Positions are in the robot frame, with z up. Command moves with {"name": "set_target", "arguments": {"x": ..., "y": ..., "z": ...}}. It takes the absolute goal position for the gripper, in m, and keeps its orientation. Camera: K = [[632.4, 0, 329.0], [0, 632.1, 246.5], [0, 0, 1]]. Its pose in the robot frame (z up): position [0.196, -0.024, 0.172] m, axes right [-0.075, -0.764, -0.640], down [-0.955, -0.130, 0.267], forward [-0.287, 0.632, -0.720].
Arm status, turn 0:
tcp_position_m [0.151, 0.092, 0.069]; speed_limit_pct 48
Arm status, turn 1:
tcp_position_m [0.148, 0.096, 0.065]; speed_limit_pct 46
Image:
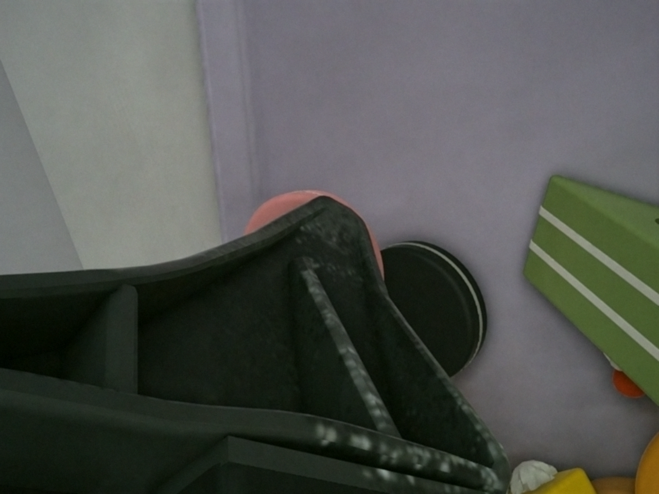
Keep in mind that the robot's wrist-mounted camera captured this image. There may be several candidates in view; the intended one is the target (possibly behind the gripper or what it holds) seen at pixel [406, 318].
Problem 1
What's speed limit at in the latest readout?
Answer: 46%

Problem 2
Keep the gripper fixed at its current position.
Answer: {"name": "set_target", "arguments": {"x": 0.148, "y": 0.096, "z": 0.065}}

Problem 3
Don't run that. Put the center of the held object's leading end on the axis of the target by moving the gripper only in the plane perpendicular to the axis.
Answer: {"name": "set_target", "arguments": {"x": 0.122, "y": 0.089, "z": 0.065}}

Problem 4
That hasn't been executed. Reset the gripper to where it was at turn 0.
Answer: {"name": "set_target", "arguments": {"x": 0.151, "y": 0.092, "z": 0.069}}
